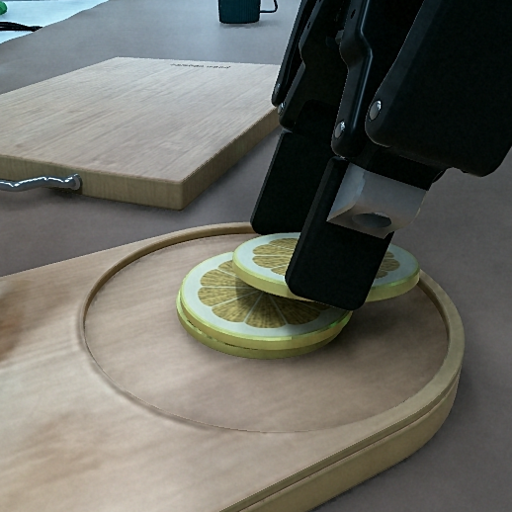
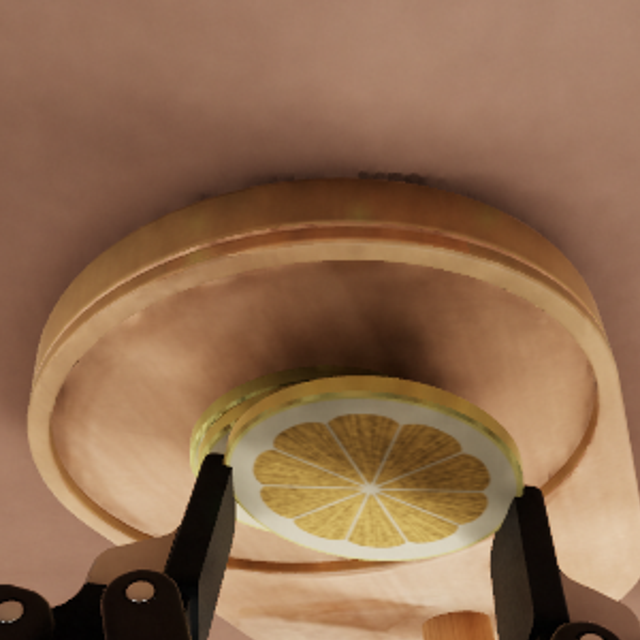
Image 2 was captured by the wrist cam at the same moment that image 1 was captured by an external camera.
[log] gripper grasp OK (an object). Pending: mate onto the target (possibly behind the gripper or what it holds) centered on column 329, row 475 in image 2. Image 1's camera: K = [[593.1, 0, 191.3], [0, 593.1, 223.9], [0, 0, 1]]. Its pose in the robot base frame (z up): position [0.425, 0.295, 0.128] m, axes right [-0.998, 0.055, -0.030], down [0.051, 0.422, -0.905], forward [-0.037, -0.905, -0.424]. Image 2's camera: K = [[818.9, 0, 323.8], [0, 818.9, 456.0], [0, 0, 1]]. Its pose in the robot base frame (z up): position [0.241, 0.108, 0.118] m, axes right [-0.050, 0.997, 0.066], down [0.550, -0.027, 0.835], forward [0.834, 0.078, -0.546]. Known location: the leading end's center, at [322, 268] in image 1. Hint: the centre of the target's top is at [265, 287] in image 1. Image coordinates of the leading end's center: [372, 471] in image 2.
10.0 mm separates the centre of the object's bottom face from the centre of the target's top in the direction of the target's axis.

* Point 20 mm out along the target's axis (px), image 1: [266, 234]
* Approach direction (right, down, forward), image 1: [0.03, 0.90, 0.42]
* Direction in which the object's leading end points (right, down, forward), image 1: [0.01, 0.97, 0.26]
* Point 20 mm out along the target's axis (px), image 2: [336, 557]
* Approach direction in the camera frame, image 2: [-0.07, -0.83, 0.55]
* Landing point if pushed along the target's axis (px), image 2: [367, 430]
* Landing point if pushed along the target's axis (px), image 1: [320, 295]
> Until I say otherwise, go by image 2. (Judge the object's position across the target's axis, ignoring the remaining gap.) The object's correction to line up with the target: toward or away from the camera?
Away
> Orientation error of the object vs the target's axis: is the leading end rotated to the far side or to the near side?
Far side
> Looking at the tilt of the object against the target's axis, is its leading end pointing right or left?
Right
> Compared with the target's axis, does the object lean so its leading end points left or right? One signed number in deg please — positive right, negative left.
+10
